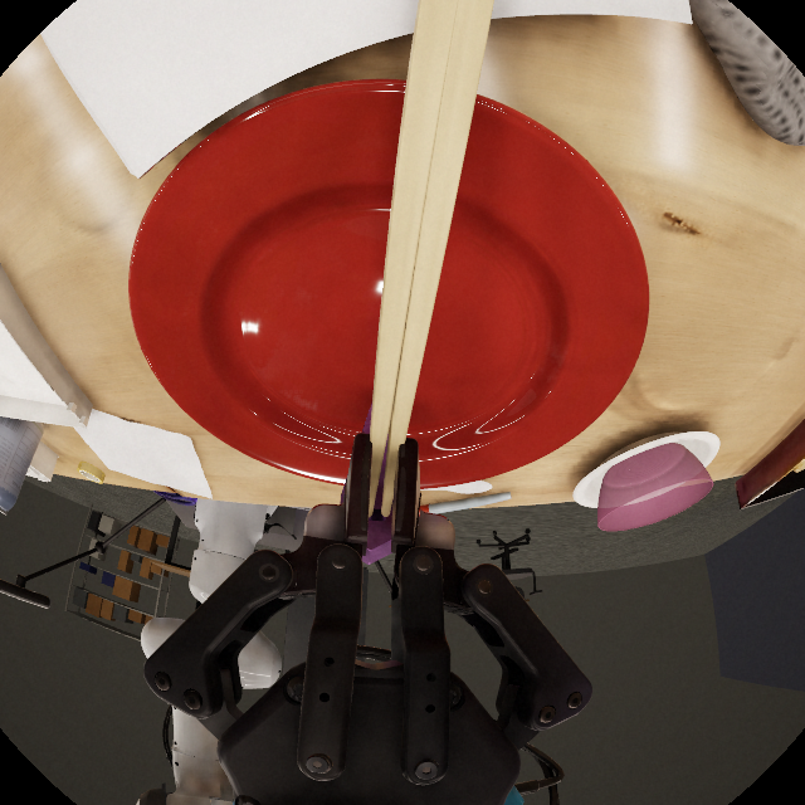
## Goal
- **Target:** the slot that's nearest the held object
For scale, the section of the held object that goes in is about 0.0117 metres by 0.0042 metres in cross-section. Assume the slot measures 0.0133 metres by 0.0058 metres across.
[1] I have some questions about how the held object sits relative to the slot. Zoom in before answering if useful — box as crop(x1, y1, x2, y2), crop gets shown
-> crop(320, 430, 450, 560)
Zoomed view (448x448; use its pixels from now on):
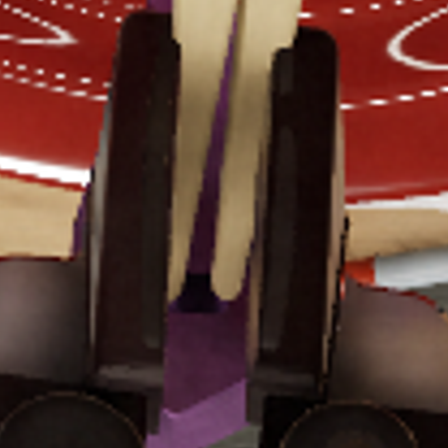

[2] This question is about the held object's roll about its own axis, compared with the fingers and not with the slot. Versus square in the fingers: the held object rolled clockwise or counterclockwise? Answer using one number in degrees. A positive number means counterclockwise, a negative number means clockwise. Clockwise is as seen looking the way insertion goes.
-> 7

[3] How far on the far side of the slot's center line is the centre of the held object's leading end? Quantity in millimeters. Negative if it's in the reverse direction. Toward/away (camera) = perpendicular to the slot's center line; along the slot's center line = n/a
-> -0.4

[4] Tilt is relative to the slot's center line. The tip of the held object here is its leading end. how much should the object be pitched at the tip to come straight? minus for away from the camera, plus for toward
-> -10°

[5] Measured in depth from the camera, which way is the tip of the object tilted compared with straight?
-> Toward the camera
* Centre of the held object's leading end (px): (196, 287)
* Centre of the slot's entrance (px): (179, 291)
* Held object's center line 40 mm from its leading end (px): (222, 103)
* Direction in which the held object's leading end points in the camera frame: [-0.12, 0.72, 0.68]
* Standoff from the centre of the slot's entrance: 4.2 mm
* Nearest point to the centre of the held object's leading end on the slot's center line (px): (180, 281)
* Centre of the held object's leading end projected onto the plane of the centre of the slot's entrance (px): (195, 296)
